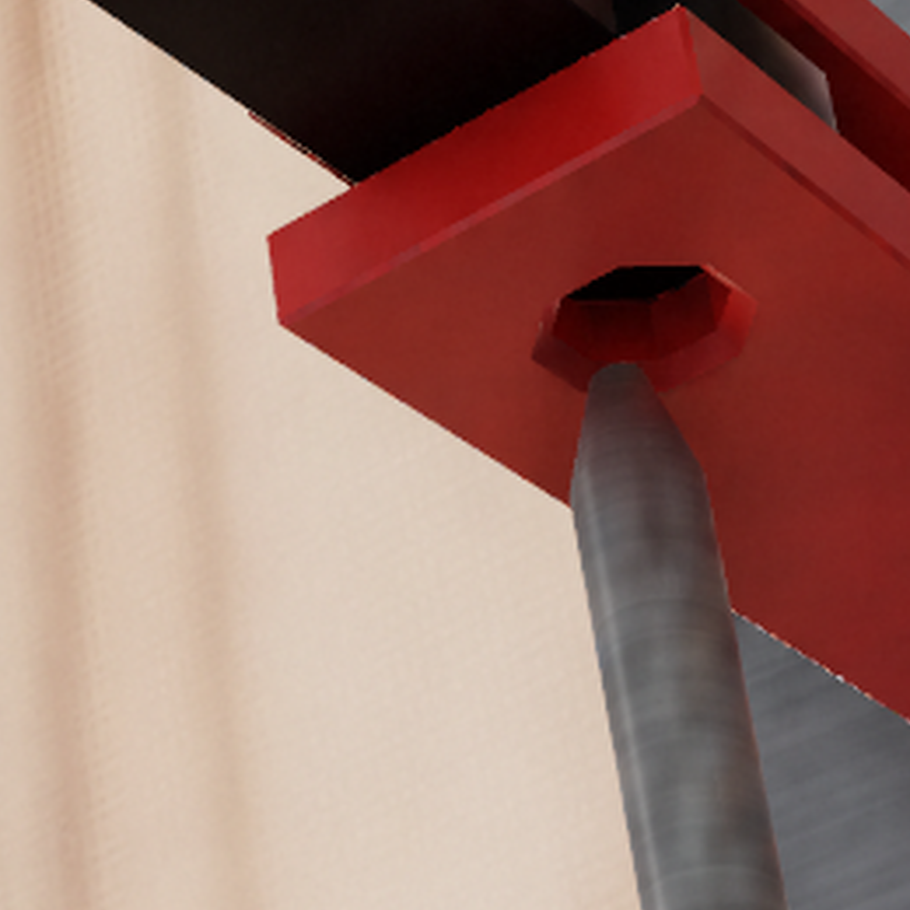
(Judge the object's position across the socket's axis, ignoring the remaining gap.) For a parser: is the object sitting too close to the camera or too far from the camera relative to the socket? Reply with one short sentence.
It is too far from the camera.

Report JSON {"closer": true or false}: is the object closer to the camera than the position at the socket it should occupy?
{"closer": false}

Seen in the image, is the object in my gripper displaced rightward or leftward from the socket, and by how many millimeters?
Leftward, 2 mm
